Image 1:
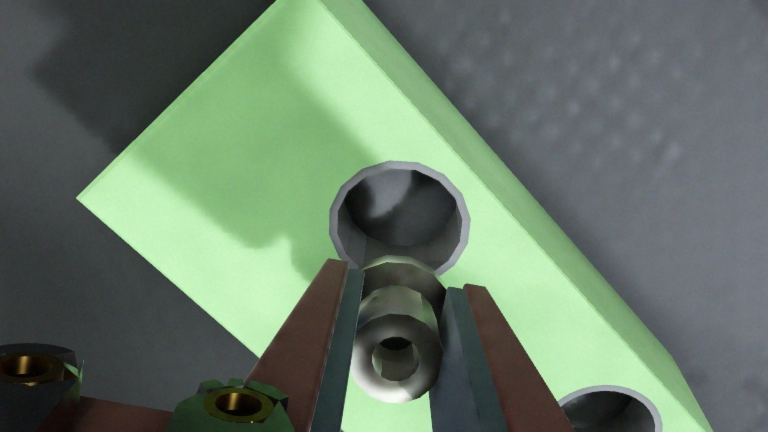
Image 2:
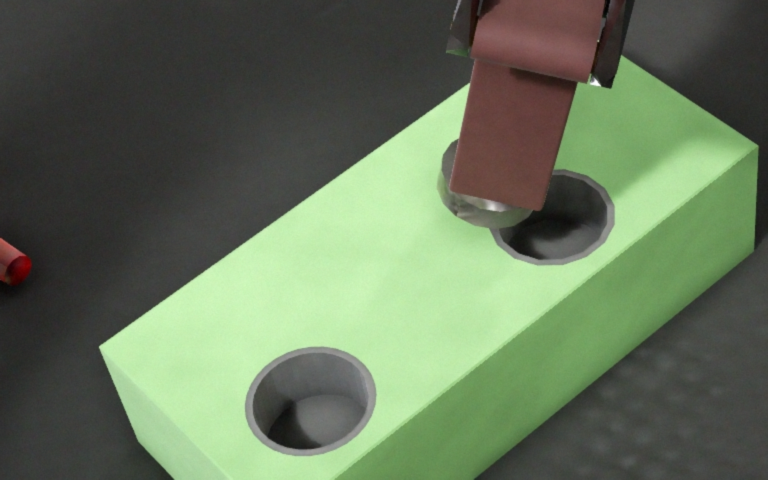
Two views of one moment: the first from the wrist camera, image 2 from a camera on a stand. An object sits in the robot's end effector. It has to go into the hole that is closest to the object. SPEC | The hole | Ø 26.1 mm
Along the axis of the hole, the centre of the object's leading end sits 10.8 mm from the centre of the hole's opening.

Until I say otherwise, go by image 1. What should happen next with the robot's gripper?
Tilt the object's tail end 16° farther from the camera, pivoting on its leading end. Move the object 14 mm closer to the camera. Then guide it straight in.
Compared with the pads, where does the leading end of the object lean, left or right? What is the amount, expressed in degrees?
0°
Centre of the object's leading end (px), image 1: [394, 311]
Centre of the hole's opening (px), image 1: [399, 226]
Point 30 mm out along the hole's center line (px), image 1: [395, 303]
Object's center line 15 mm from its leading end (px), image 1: [394, 335]
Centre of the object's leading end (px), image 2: [487, 188]
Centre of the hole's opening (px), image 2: [551, 216]
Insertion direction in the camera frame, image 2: [0.13, 0.64, 0.76]
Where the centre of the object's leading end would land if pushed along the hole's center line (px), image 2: [491, 218]
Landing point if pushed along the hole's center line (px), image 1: [396, 284]
